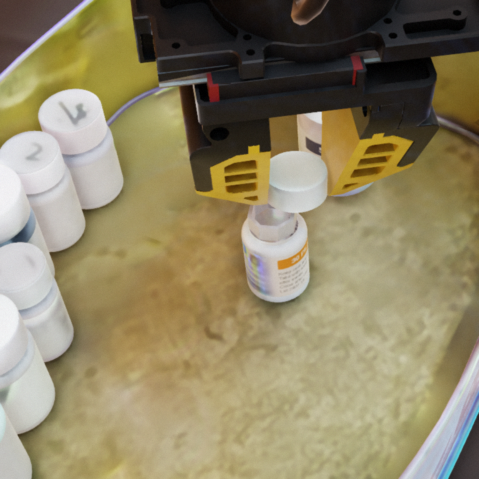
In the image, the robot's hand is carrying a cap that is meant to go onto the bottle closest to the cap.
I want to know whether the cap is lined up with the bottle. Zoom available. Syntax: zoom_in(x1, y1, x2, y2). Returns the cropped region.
zoom_in(220, 110, 410, 300)
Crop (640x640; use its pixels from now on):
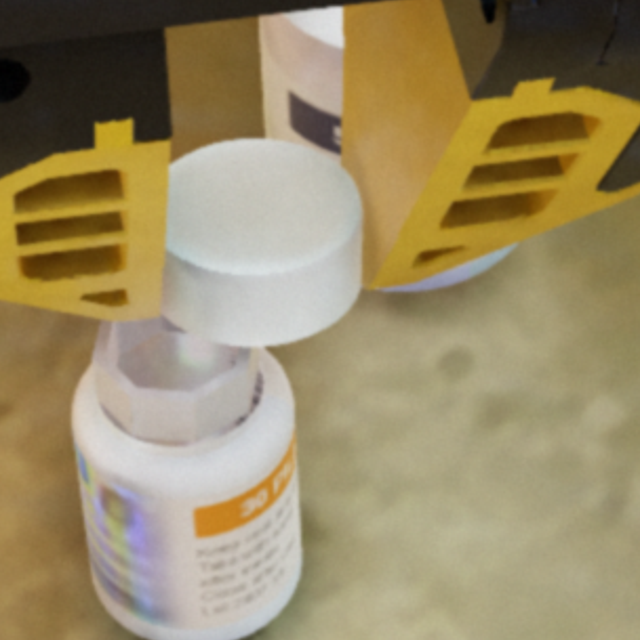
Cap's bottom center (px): (254, 279)
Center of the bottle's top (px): (176, 340)
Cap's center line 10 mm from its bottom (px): (253, 209)
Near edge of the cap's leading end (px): (261, 349)
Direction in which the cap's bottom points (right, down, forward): [0.05, 0.73, 0.68]
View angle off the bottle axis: 42°
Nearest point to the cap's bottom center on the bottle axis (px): (173, 310)
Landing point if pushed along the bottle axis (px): (256, 309)

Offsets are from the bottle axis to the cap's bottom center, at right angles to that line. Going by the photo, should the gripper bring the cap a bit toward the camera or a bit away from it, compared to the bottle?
A bit toward the camera, 3.8 mm.

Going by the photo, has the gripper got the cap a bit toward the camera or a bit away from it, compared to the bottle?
A bit away from the camera, 3.8 mm.

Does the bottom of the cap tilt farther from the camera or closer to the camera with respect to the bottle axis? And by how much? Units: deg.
Closer, 7°

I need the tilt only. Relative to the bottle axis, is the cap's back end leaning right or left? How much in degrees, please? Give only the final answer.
Right, 2°
